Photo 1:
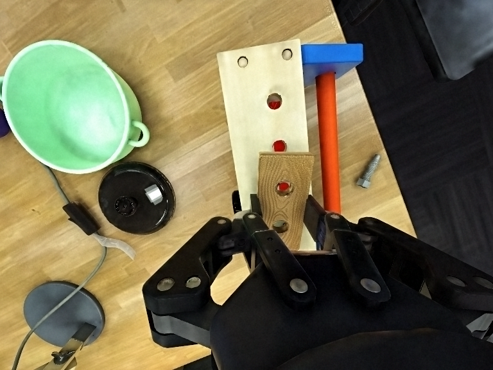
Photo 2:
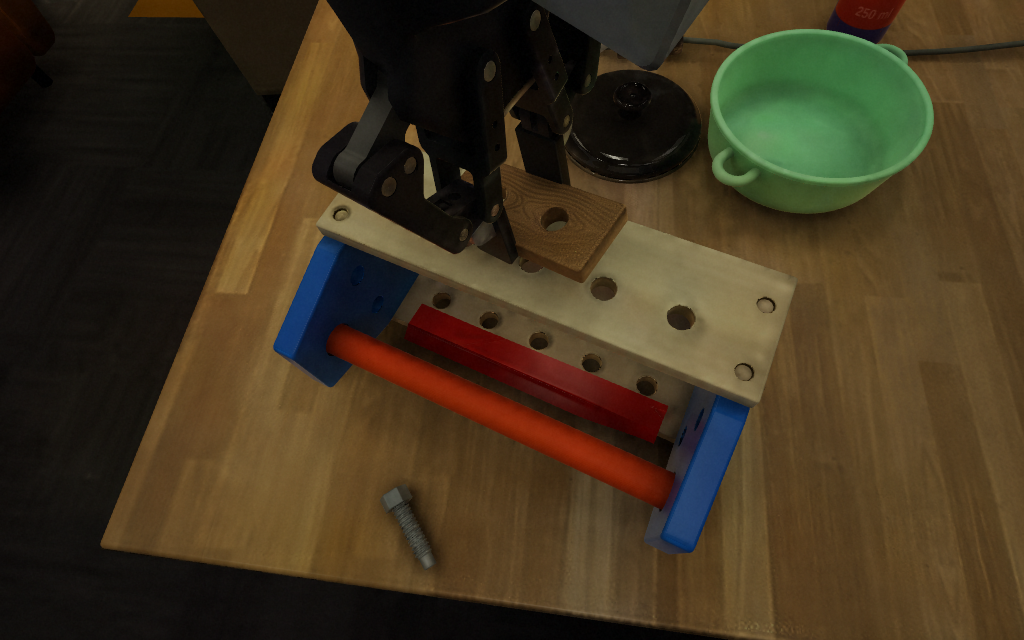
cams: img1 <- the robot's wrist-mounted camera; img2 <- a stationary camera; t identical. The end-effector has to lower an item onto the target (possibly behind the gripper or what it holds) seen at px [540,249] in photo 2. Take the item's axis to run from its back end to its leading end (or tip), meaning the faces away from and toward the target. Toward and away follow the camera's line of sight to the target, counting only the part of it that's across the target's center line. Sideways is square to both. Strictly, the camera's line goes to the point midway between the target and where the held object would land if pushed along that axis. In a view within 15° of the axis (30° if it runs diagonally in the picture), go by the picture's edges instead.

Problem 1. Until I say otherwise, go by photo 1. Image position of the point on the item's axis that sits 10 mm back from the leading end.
[281, 208]
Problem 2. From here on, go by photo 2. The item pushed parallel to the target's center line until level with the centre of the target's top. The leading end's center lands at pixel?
[531, 246]
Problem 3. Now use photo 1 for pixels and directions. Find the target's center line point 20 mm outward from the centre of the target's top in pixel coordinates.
[278, 195]
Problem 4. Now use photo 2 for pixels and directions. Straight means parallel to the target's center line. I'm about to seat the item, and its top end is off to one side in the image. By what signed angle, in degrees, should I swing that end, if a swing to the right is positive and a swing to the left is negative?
11°
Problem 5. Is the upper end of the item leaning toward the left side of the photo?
Yes
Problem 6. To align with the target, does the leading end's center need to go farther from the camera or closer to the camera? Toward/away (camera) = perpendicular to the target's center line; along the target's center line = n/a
closer
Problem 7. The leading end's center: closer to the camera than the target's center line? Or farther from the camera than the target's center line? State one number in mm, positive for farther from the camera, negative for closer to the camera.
2
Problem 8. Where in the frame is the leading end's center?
[528, 220]
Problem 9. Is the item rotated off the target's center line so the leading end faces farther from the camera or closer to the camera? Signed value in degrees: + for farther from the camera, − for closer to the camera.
-6
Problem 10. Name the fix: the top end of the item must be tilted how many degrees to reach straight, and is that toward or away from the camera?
6 degrees toward the camera
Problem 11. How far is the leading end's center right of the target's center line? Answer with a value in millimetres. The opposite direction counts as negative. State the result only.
-5
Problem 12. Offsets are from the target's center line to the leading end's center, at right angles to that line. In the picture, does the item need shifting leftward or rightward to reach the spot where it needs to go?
It needs shifting rightward.
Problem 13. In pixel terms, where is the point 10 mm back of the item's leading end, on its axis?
[523, 207]
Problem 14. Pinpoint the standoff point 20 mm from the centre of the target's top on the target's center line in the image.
[539, 227]
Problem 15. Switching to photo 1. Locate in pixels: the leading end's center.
[279, 202]
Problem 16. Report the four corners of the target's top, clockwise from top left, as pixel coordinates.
[215, 52], [300, 37], [320, 294], [256, 301]
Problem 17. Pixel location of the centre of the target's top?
[275, 189]
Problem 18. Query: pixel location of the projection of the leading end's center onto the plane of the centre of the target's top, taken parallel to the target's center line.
[276, 195]
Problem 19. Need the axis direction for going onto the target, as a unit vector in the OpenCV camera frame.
[0.02, -0.22, 0.98]
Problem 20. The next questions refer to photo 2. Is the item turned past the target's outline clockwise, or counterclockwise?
clockwise
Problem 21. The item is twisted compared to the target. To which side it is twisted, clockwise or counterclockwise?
Clockwise
